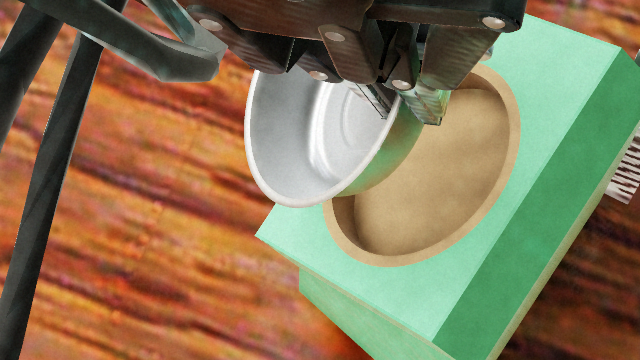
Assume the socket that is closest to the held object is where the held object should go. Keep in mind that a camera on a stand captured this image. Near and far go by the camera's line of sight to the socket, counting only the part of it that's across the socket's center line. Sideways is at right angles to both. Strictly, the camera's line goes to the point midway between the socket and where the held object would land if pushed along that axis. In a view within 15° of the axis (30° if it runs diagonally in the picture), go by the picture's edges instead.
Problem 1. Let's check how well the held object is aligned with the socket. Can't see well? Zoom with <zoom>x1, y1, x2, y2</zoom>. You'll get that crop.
<zoom>260, 0, 620, 360</zoom>
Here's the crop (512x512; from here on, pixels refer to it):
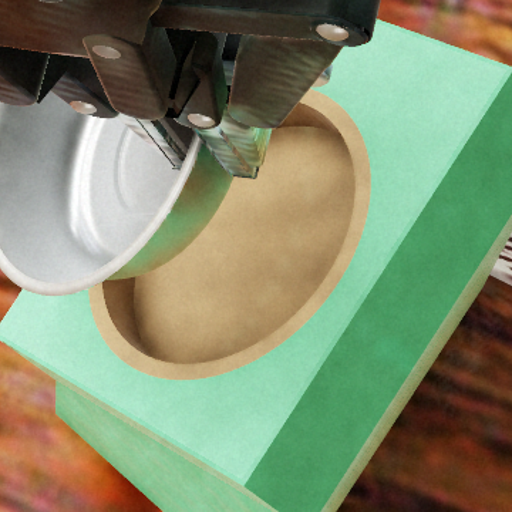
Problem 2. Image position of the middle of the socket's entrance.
(224, 228)
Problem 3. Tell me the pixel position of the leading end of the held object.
(164, 151)
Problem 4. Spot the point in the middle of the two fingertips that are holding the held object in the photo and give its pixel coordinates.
(224, 130)
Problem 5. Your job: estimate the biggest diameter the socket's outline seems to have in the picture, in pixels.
300
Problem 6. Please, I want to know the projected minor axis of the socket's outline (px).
210
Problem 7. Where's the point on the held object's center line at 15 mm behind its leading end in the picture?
(112, 130)
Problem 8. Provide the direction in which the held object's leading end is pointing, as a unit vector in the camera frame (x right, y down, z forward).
[0.76, 0.27, 0.59]
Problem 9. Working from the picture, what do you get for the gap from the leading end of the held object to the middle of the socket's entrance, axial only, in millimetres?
30.3
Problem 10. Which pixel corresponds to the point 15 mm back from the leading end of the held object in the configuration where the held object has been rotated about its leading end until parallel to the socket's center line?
(124, 116)
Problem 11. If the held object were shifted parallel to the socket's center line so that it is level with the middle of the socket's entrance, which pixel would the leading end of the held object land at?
(239, 216)
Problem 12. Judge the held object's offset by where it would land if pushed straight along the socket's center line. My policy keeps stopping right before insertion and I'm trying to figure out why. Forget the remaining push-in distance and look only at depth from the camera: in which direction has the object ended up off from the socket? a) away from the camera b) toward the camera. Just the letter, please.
b
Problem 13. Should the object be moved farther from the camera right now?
Yes
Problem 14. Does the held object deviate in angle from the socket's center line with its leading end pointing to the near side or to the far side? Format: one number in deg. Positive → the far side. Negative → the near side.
-4
